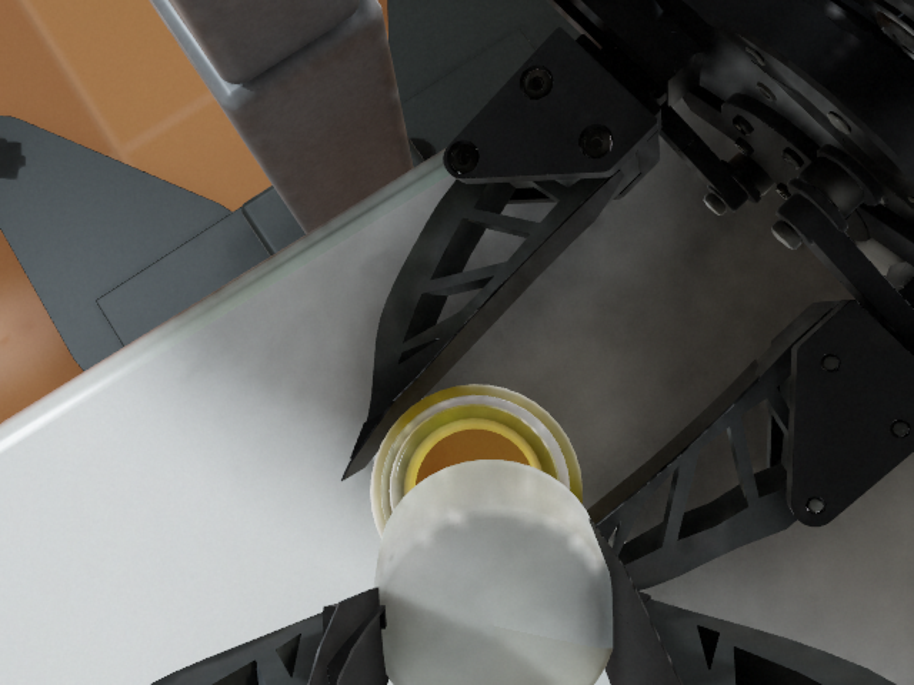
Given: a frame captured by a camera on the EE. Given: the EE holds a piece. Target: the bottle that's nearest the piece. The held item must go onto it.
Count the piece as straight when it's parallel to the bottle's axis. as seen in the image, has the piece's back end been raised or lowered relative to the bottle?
it's been lowered.
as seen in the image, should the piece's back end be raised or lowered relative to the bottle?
it should be raised.
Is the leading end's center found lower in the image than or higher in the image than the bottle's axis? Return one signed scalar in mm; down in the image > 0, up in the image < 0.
9.8
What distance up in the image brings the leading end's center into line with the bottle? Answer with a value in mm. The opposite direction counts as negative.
9.8
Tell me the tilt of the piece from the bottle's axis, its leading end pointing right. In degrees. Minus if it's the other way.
-1.9
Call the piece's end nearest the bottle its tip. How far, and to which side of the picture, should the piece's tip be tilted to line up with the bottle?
1.9° to the right
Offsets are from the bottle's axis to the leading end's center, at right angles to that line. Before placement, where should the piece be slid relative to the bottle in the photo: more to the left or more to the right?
It should be slid more to the left.
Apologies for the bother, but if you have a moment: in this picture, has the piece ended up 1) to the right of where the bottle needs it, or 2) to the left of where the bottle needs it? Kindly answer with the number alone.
1
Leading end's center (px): (489, 563)
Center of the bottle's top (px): (478, 492)
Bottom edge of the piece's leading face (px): (488, 662)
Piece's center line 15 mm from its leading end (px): (494, 619)
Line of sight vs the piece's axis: 26.9°
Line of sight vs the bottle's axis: 0.3°
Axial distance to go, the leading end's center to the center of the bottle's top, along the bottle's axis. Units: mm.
Hard to tell when looking along the axis: about 0 to 15 mm. A side view would settle it.
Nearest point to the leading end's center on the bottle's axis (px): (478, 492)
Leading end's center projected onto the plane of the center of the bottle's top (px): (488, 558)
